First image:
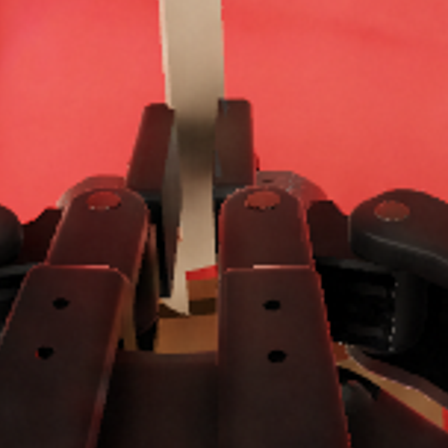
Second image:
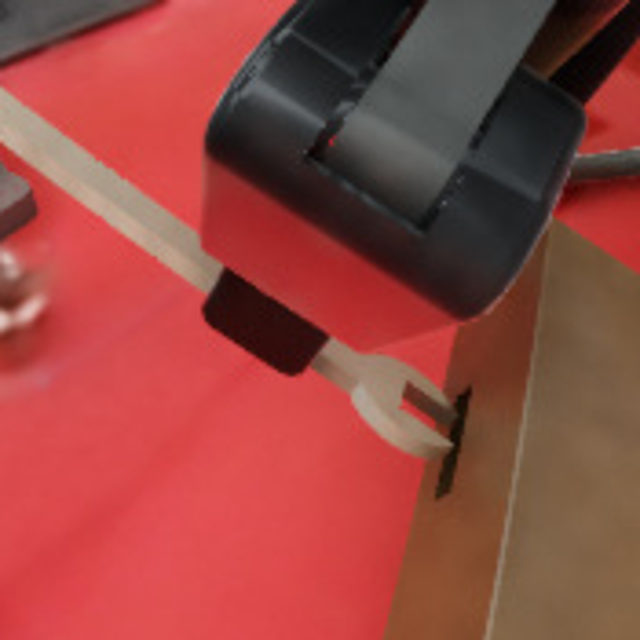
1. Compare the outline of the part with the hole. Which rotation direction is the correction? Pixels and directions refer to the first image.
Clockwise
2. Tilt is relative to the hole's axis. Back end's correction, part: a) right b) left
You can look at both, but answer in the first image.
b
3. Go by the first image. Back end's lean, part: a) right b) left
a
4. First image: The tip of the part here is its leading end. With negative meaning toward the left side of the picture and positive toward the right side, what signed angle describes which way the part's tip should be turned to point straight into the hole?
+8°
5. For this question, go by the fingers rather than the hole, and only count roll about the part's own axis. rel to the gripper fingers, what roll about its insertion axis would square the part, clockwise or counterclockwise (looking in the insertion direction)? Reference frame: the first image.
clockwise
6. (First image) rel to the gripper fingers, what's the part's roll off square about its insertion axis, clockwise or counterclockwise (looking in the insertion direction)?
counterclockwise
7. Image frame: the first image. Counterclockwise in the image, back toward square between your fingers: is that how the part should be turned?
No
